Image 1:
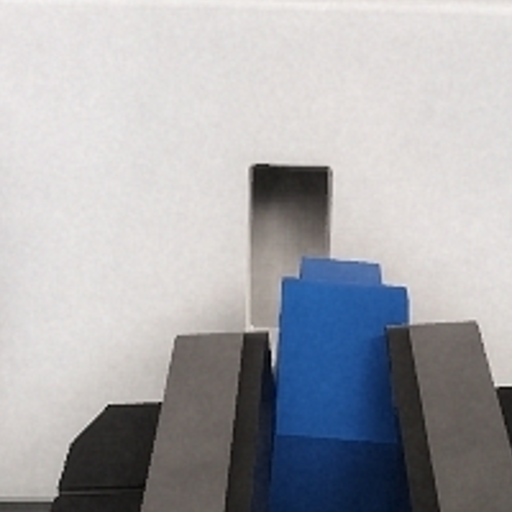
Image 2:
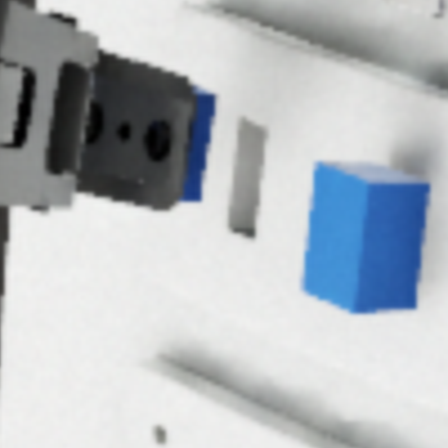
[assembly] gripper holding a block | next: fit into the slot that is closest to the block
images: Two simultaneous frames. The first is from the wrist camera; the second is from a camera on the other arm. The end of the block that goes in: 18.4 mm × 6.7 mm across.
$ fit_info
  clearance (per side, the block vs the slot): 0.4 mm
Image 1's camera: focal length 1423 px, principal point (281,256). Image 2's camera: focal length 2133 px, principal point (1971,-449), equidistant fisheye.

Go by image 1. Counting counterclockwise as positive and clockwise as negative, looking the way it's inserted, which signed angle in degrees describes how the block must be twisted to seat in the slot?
4°
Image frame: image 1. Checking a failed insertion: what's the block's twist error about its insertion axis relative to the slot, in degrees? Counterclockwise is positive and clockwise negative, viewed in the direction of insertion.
-4°
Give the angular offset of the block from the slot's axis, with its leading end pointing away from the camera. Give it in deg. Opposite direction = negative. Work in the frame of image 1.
0
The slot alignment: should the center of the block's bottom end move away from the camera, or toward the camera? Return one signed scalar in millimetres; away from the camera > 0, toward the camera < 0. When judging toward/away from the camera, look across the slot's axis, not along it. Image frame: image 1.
-5
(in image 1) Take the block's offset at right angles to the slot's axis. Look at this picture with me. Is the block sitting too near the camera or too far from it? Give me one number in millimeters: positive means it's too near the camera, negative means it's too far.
-5 mm
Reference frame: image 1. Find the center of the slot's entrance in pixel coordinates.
(288,268)
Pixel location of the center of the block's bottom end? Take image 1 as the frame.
(331,360)
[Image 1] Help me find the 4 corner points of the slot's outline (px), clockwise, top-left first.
(247,166), (330,167), (328,365), (248,364)
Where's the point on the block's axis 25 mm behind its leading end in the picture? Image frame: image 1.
(335,497)
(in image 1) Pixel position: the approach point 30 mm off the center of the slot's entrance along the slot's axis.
(286,403)
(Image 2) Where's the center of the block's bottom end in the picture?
(196,142)
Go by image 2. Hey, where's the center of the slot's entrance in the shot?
(246,178)
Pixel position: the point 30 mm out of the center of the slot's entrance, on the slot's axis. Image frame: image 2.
(124,173)
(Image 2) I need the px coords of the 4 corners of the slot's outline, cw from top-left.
(238,117), (266,128), (255,240), (226,228)
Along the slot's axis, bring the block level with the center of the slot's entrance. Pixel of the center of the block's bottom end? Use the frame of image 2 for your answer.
(235,144)
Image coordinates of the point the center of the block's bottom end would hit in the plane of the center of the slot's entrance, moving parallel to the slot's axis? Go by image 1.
(328,319)
